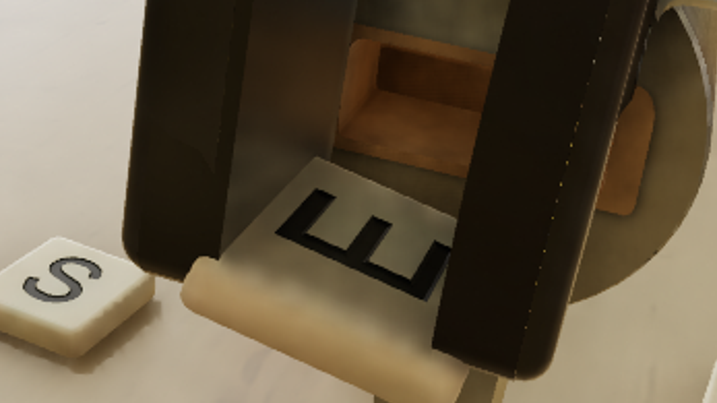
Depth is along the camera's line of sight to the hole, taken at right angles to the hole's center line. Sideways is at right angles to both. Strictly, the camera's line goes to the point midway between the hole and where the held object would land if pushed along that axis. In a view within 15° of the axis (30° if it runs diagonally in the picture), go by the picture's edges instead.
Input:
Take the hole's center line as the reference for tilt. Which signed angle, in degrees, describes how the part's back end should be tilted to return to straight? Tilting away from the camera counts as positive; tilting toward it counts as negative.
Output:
+4°

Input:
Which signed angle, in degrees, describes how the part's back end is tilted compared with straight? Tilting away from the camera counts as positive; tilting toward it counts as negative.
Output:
-4°

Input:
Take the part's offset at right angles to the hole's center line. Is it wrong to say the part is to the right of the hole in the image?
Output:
Yes

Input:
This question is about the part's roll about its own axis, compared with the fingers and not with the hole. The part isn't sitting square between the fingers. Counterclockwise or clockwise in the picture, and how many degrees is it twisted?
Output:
Clockwise, 9°

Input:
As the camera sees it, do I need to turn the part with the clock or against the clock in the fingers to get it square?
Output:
against

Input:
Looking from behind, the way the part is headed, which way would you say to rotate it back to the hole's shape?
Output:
Counterclockwise.

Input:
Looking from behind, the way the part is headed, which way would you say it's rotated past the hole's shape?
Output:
Clockwise.

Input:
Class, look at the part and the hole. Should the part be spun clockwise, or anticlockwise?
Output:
anticlockwise

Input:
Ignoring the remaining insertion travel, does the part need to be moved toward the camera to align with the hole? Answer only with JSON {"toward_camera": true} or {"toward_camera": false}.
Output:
{"toward_camera": true}

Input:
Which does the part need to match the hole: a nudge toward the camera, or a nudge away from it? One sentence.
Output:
It needs a nudge toward the camera.

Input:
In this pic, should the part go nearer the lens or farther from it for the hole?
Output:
Nearer
